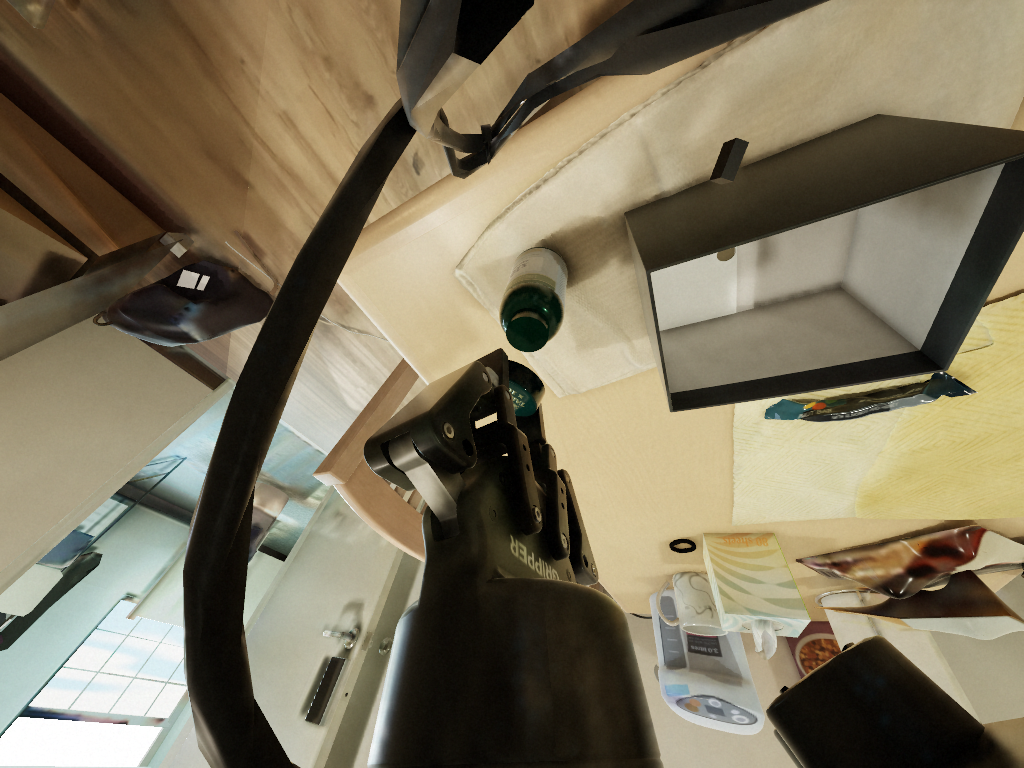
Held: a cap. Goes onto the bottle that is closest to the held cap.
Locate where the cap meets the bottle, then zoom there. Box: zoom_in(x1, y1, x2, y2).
zoom_in(440, 270, 600, 430)
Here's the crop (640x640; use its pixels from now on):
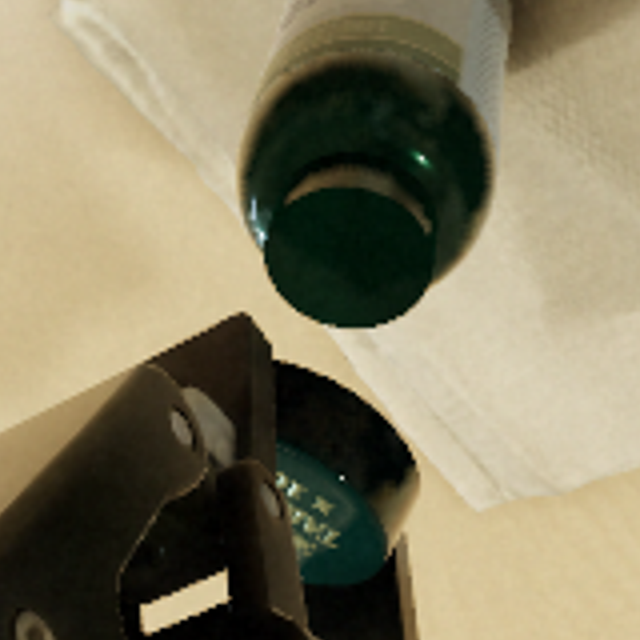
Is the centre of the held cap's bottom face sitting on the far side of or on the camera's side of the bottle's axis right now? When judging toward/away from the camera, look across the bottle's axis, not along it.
Far side
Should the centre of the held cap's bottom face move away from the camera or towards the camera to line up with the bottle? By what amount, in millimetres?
8.1 mm towards
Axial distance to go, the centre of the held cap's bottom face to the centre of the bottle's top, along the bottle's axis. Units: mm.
39.6 mm
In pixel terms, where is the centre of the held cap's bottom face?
(305, 444)
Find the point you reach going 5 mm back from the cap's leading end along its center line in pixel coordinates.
(292, 467)
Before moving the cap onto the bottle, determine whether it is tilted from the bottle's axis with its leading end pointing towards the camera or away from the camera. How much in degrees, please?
13° towards
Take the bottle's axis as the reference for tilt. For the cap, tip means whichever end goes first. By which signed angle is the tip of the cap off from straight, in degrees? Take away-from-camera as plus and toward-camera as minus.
-13°
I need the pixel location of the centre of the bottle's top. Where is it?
(347, 261)
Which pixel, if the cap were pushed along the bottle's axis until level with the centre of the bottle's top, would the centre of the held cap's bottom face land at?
(336, 296)
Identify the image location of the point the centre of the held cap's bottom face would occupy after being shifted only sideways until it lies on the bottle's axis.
(317, 408)
